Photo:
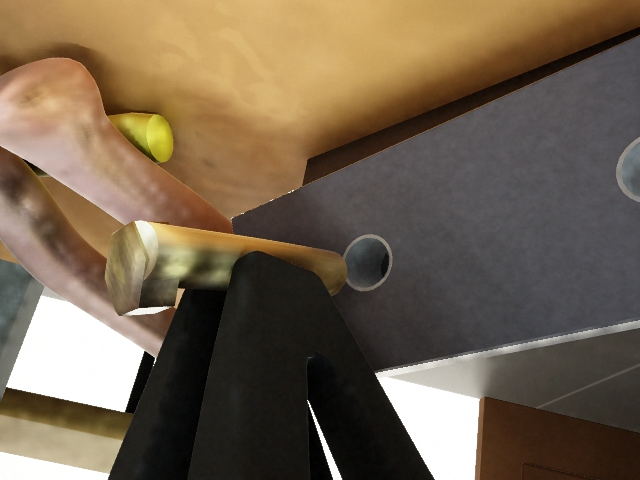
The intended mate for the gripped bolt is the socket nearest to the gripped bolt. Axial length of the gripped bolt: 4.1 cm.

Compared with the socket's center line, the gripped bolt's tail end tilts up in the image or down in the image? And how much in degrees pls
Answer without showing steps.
Up, 1°
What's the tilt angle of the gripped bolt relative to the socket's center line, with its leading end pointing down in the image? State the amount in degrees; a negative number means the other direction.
1
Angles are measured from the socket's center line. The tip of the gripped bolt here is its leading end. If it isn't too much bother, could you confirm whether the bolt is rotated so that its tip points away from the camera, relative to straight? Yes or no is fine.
Yes
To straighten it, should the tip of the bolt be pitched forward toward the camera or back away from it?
The tip should be pitched forward toward the camera.
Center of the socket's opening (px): [366, 262]
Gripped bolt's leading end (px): [329, 274]
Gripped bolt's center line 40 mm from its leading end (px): [131, 253]
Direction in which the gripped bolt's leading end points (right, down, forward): [0.60, 0.10, 0.79]
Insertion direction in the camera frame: [0.66, 0.09, 0.74]
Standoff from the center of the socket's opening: 9.2 mm
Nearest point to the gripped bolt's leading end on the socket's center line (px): [331, 259]
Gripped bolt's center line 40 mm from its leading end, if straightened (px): [116, 258]
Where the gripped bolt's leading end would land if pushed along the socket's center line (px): [364, 277]
